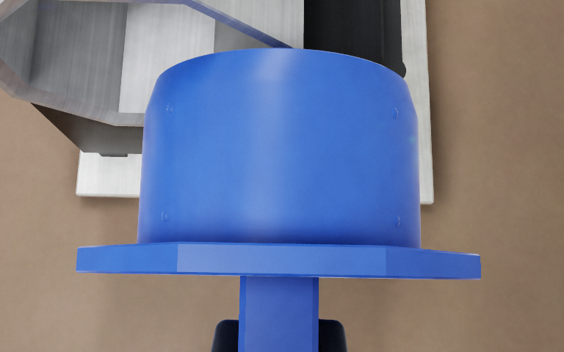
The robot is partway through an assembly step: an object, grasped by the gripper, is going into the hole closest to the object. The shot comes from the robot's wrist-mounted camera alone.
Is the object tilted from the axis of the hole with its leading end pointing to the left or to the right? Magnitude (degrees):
left, 0.5°
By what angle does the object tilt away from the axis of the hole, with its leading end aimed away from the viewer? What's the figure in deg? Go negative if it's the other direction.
-3.9
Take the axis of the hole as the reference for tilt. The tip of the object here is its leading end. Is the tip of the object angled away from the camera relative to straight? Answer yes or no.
no
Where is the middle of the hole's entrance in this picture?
[142, 77]
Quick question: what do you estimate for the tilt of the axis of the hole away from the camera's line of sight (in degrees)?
67.8°
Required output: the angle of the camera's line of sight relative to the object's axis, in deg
72.4°
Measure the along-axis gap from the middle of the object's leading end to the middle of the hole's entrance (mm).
2.7 mm
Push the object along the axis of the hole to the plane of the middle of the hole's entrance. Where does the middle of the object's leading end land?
[282, 80]
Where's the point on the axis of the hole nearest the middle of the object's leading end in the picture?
[141, 91]
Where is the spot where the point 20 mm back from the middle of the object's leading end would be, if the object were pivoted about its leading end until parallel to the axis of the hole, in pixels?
[279, 201]
